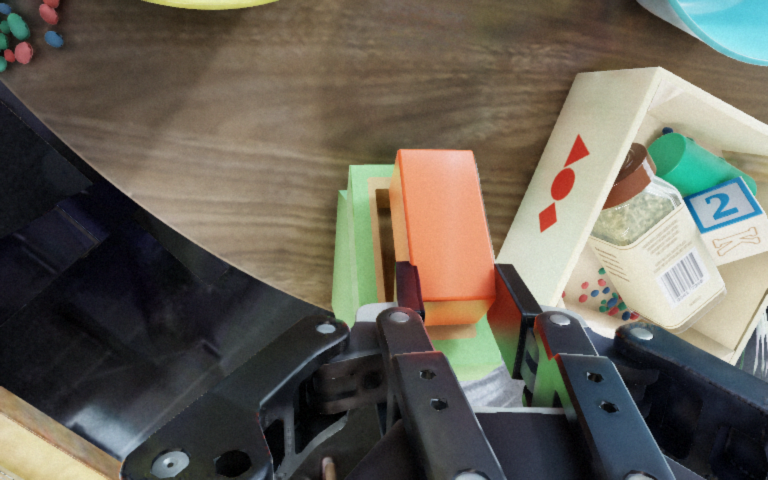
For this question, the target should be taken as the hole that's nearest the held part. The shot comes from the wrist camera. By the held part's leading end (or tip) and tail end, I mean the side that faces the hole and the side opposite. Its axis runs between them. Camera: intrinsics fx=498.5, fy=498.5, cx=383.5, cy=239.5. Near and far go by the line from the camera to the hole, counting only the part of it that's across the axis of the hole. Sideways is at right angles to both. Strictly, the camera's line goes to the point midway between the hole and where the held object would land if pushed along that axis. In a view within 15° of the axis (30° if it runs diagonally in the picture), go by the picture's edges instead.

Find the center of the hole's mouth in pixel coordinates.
(418, 252)
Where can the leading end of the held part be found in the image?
(430, 253)
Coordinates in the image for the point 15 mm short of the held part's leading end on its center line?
(439, 236)
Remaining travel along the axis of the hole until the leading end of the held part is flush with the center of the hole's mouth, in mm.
0.8 mm
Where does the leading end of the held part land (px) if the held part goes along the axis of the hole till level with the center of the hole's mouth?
(430, 254)
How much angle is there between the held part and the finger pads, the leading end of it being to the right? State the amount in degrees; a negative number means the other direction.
-5.7
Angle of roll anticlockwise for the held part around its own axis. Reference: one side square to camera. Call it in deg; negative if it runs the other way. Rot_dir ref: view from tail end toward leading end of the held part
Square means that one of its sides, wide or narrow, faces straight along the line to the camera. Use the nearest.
32.4
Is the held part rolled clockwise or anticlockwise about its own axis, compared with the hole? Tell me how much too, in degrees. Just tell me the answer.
0.2 deg clockwise
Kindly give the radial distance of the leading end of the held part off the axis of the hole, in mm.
4.7
